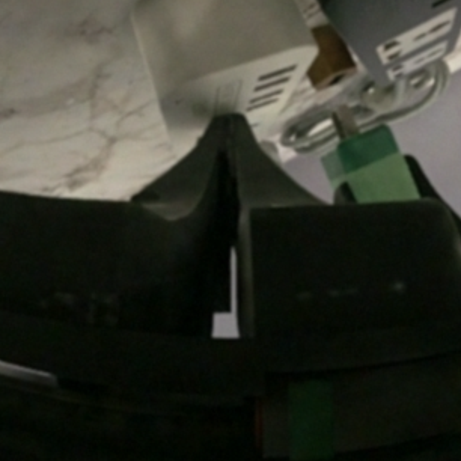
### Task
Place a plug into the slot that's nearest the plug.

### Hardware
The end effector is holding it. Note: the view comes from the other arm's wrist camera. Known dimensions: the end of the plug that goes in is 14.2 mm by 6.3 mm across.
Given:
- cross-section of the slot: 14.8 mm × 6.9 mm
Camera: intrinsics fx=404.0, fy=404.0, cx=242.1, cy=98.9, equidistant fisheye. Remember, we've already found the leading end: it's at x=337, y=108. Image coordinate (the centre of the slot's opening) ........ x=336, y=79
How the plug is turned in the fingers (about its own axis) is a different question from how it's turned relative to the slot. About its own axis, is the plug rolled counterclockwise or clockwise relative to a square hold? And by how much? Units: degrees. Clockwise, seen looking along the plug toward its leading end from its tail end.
Counterclockwise, 10°
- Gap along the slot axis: 13.0 mm

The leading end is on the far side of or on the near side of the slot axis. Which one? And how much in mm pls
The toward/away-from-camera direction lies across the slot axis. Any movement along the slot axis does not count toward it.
Can't tell exactly from this view: probably between 7.0 mm to the near side and 8.0 mm to the far side. A closer look or another angle would help.
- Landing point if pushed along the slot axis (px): x=326, y=83
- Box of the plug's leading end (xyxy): [329, 101, 346, 113]
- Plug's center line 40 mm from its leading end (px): x=370, y=187
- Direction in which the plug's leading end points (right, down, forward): [-0.35, -0.90, 0.26]
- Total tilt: 1°
